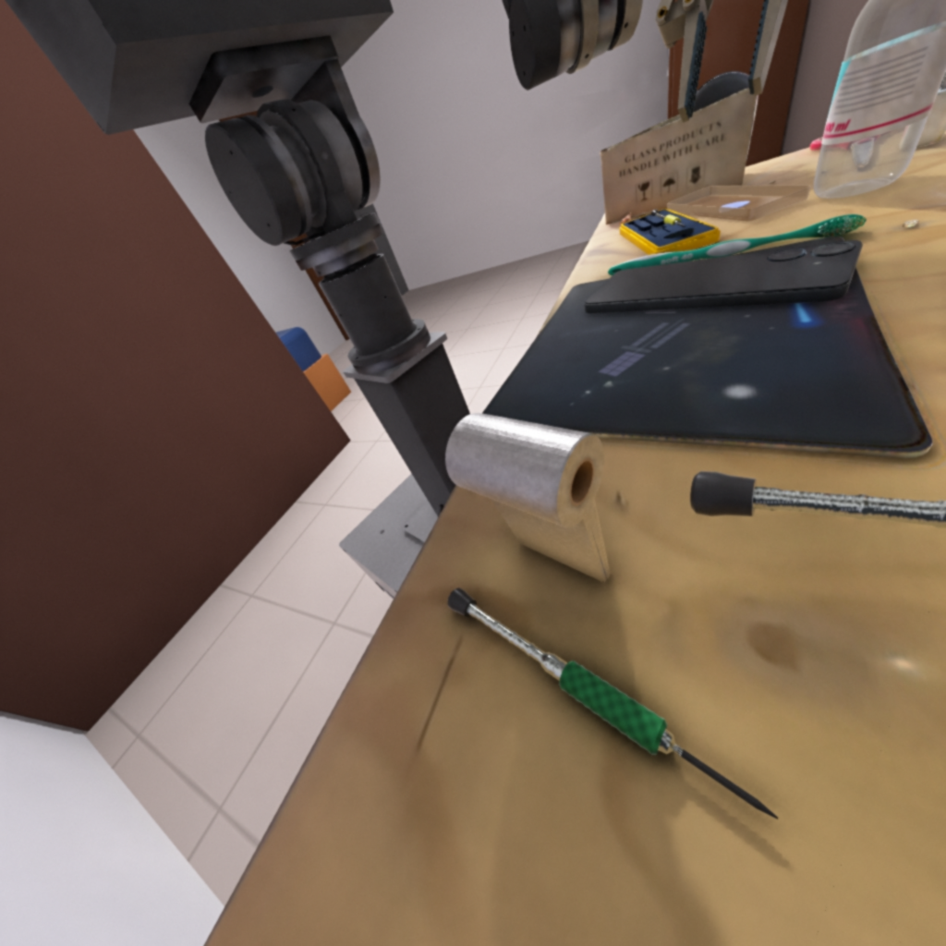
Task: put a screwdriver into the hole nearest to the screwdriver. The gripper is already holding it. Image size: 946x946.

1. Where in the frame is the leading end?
(694, 492)
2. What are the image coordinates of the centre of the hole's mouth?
(582, 482)
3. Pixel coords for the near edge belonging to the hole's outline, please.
(573, 480)
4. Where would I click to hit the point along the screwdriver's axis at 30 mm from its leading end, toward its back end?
(920, 512)
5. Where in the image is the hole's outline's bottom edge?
(576, 503)
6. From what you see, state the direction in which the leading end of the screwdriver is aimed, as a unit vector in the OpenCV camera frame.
[-0.72, -0.06, 0.69]
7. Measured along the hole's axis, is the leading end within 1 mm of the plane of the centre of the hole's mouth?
no
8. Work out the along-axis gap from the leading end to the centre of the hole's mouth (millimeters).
27 mm
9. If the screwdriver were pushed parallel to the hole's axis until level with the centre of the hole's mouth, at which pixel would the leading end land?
(577, 463)
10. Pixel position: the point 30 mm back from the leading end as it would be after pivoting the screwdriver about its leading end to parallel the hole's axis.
(909, 545)
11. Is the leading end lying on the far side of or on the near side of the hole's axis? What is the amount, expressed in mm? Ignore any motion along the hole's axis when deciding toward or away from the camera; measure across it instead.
near side, 6 mm
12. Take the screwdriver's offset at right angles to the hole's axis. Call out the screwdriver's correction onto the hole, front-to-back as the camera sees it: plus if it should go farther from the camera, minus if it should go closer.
+6 mm
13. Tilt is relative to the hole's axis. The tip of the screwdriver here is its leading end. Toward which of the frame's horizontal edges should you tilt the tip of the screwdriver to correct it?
Toward the top edge
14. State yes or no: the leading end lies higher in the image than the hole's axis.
yes
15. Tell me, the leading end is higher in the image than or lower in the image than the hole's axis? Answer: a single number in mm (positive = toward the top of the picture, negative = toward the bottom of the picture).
5
